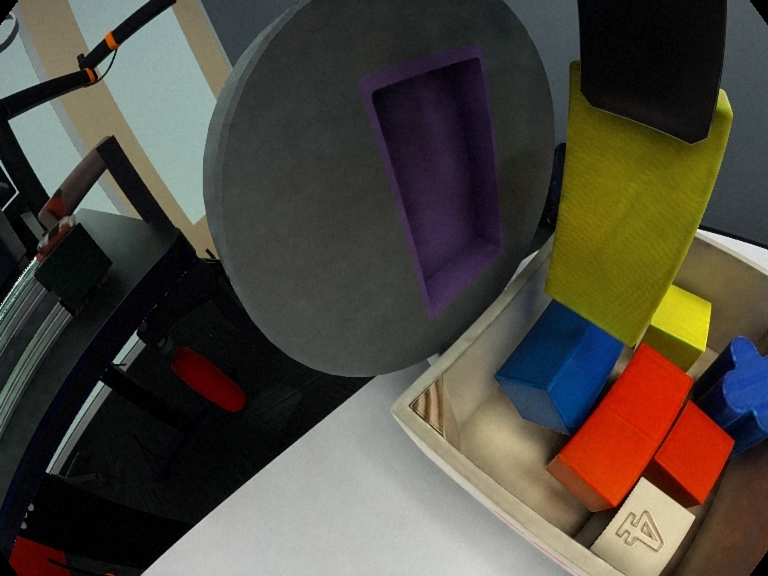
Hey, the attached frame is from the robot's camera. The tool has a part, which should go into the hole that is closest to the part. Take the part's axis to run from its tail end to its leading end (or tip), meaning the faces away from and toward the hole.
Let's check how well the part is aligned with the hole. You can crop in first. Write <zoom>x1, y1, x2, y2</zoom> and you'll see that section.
<zoom>230, 0, 700, 470</zoom>
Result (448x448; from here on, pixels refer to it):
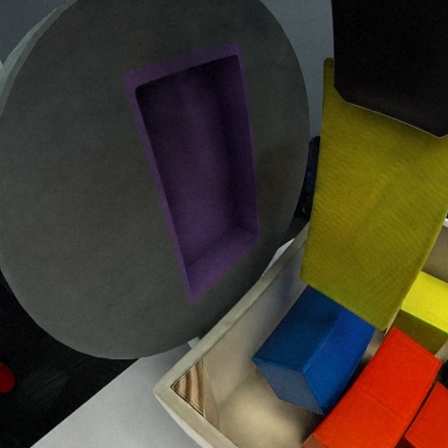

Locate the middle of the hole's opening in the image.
(216, 182)

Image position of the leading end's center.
(336, 168)

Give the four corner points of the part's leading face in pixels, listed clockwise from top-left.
(320, 55), (363, 51), (338, 230), (295, 279)

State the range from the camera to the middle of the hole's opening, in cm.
8.3 cm

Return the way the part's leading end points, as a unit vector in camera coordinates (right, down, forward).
[-0.61, -0.48, 0.63]

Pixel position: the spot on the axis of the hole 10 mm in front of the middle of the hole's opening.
(246, 193)

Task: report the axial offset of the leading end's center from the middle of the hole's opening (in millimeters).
25.8 mm

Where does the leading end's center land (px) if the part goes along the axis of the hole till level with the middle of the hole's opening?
(255, 145)

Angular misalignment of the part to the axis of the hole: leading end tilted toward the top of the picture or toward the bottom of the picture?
Up

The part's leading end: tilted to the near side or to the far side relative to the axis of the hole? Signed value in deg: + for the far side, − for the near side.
-2

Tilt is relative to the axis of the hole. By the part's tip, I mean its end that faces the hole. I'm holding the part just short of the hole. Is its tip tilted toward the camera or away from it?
Toward the camera.

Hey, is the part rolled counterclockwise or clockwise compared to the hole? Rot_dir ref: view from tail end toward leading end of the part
Clockwise

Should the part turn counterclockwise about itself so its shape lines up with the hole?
Yes

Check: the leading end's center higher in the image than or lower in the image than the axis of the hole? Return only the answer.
Higher

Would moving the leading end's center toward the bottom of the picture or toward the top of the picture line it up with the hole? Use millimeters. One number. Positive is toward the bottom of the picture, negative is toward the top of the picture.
13.5

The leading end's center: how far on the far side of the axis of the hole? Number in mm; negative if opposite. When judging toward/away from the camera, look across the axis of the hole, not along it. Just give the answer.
14.0

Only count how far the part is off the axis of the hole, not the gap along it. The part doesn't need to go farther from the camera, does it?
No, it doesn't.

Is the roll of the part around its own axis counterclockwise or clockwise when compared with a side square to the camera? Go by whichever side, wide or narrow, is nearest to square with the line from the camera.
Counterclockwise
